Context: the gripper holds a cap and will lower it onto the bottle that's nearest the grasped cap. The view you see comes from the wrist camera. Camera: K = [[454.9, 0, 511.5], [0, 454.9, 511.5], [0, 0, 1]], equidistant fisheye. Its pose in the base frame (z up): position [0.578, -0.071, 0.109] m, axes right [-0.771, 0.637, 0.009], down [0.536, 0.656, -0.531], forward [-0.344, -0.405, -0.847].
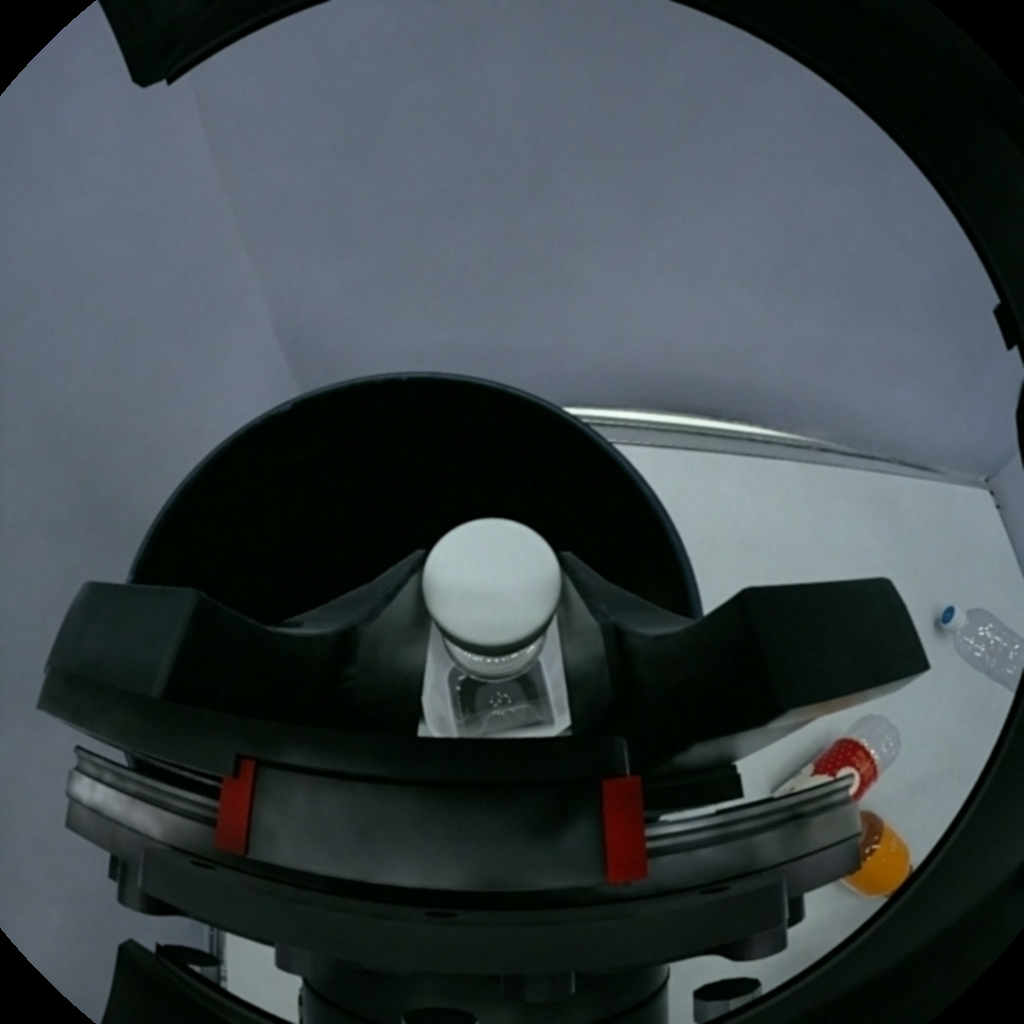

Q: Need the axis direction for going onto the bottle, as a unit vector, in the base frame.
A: [0.00, 0.00, -1.00]
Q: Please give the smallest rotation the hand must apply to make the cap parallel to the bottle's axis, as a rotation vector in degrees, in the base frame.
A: [0, 0, 0]
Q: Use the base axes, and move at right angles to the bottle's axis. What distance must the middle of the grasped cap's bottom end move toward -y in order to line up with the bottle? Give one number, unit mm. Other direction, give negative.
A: 1.8
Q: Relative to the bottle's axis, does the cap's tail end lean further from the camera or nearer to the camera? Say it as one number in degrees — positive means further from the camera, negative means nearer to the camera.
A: 0
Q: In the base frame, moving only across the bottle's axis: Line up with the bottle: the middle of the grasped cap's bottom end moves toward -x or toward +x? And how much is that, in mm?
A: 0.2 mm -x
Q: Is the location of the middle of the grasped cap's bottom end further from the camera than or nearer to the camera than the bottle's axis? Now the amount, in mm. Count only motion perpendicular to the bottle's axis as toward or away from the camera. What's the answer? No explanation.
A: 1.6 mm nearer
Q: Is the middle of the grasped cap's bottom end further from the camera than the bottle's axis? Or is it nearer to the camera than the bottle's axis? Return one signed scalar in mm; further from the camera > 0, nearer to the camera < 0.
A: -1.6
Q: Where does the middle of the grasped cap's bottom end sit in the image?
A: x=492, y=593
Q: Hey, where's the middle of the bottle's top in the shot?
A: x=491, y=614
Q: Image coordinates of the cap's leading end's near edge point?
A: x=498, y=657
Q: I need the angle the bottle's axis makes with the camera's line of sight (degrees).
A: 19
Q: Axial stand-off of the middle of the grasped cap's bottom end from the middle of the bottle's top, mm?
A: 23.6 mm
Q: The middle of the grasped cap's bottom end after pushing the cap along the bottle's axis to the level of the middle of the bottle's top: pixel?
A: x=494, y=618
